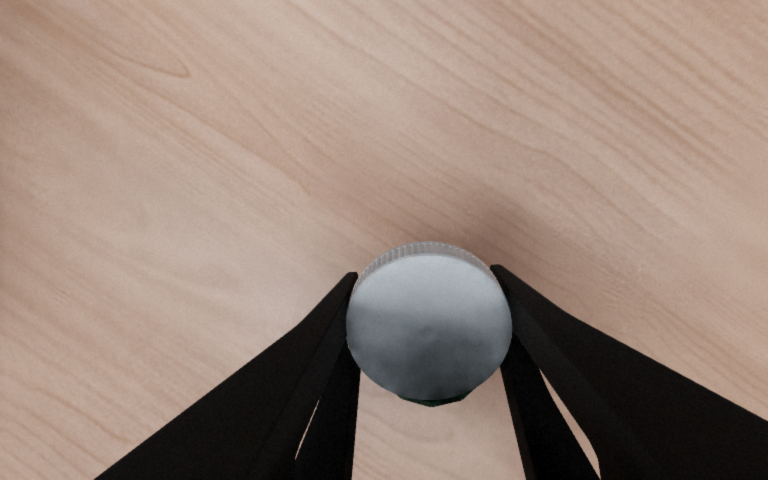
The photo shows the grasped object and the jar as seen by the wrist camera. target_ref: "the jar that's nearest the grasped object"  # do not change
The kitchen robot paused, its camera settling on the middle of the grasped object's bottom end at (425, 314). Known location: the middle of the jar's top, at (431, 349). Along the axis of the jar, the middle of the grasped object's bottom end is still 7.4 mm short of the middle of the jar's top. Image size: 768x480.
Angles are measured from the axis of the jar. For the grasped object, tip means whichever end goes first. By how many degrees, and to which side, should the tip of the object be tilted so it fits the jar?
3.3° to the left

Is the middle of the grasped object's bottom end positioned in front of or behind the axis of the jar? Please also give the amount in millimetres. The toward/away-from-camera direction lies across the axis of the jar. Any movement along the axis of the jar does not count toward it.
12.8 mm in front

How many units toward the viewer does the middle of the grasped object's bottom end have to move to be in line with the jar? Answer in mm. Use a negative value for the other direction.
-12.8

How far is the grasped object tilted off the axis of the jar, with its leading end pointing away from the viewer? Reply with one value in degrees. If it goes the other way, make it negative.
-12.6

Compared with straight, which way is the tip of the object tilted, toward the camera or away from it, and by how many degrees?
Toward the camera, 12.6°

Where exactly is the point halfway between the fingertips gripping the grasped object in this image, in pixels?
(423, 283)

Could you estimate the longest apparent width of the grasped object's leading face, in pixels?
155

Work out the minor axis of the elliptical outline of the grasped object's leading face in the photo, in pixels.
136

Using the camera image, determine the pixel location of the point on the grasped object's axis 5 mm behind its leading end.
(426, 324)

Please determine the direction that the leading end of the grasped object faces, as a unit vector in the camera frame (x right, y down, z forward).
[0.06, -0.31, 0.95]

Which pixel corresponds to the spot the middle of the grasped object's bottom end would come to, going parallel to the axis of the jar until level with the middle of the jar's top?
(424, 306)

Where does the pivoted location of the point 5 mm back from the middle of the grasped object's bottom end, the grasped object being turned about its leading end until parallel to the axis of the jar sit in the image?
(427, 319)
